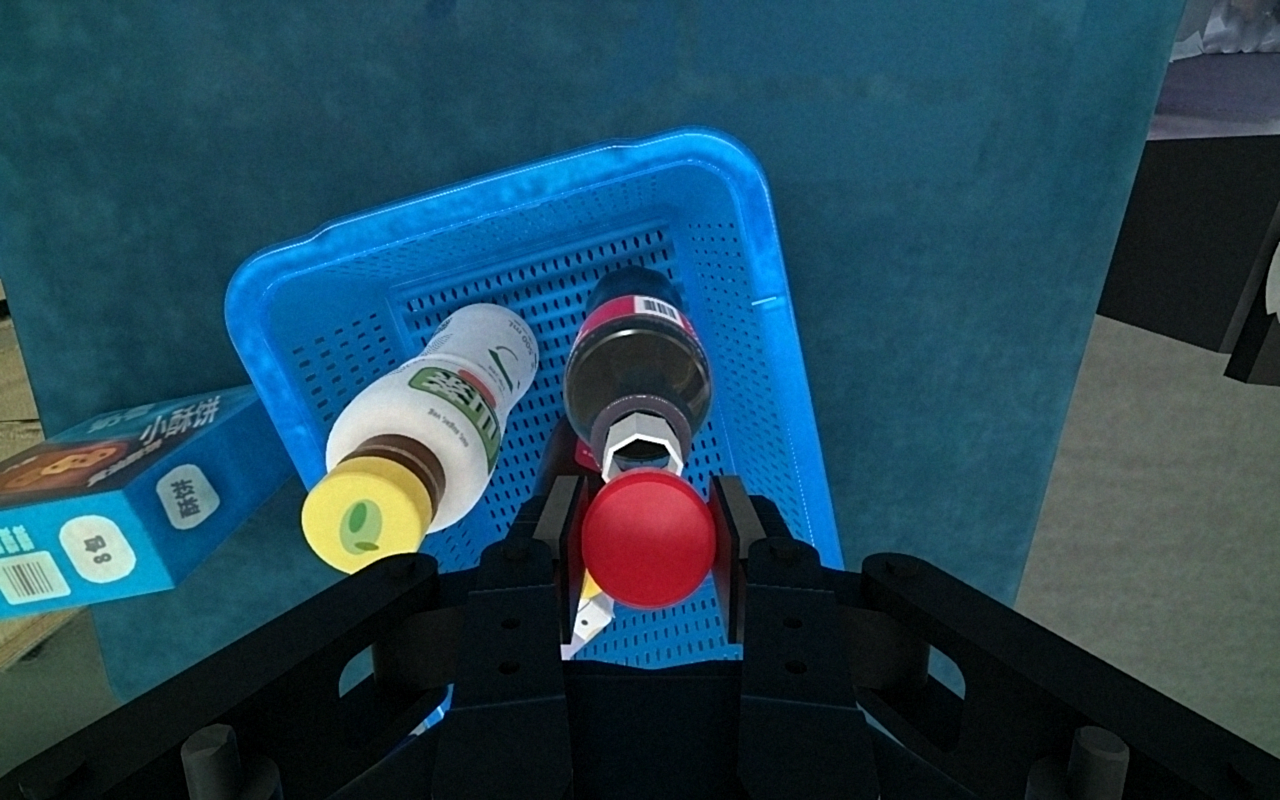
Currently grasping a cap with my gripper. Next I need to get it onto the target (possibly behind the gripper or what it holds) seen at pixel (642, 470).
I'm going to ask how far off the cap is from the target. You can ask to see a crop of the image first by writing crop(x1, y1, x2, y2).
crop(480, 310, 810, 640)
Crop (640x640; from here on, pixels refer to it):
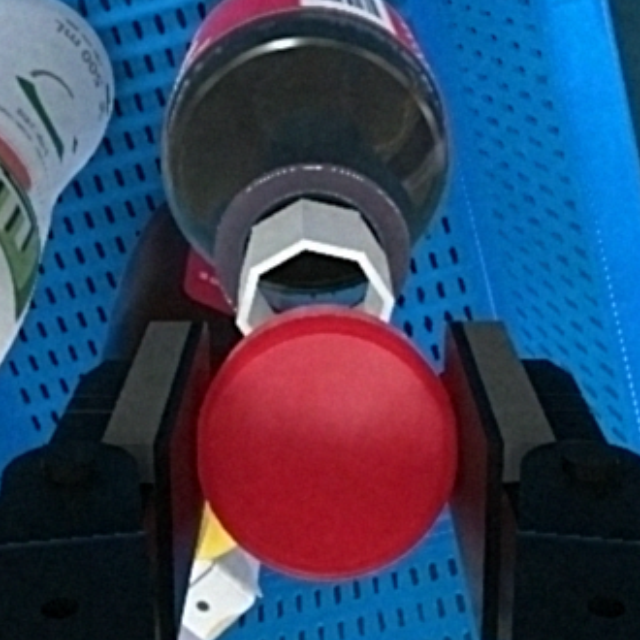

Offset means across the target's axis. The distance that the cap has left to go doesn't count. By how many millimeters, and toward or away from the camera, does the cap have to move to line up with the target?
2.7 mm away from the camera.

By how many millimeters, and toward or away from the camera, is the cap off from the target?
2.7 mm toward the camera.

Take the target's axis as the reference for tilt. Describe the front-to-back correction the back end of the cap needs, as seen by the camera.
Leaning away from the camera

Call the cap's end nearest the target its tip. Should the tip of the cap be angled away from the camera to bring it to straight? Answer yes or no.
no

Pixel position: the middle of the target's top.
[315, 312]

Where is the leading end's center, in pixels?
[325, 422]

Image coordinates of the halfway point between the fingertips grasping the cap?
[327, 415]

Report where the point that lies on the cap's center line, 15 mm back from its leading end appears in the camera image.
[326, 442]

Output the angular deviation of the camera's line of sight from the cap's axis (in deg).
9

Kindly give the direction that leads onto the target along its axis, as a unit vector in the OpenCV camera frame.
[-0.02, -0.34, 0.94]

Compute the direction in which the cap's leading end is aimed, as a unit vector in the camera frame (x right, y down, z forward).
[0.00, 0.04, 1.00]

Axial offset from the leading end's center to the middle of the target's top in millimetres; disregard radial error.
38.0 mm

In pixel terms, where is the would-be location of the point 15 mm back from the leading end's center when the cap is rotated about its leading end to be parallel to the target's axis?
[329, 488]

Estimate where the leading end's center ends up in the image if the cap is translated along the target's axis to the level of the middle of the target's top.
[317, 296]
